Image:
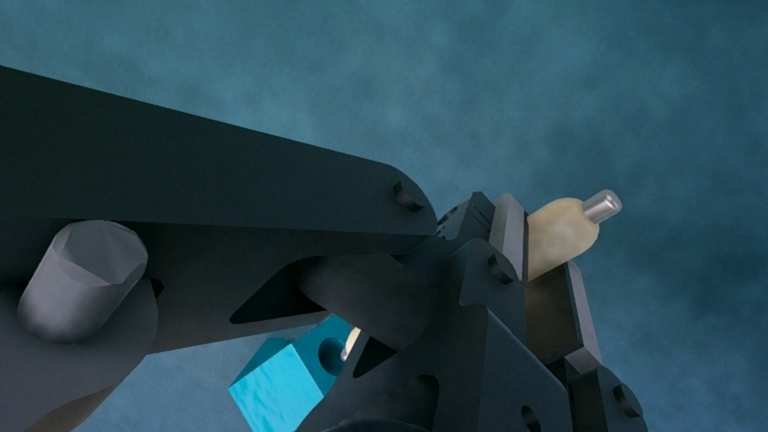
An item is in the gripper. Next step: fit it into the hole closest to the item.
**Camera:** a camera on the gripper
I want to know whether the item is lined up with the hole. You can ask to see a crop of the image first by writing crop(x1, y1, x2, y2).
crop(270, 310, 380, 420)
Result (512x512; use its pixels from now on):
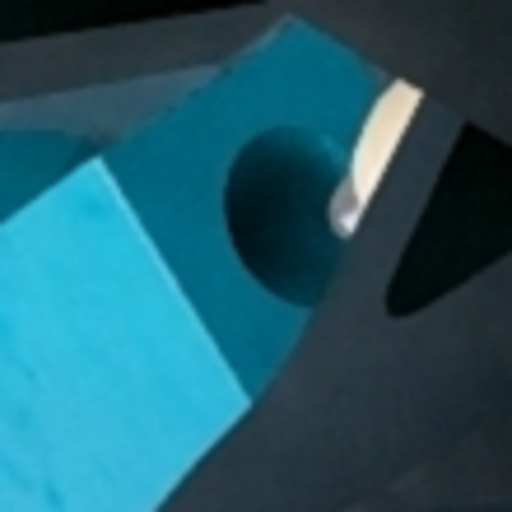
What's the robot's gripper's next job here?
Move the item 2 mm up in the image and 6 mm farther from the camera. Then guide it straight in.
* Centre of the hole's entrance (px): [303, 214]
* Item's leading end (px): [345, 218]
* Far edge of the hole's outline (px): [366, 177]
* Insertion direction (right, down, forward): [-0.60, 0.52, 0.60]
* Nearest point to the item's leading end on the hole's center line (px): [393, 160]
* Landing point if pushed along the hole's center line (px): [255, 271]
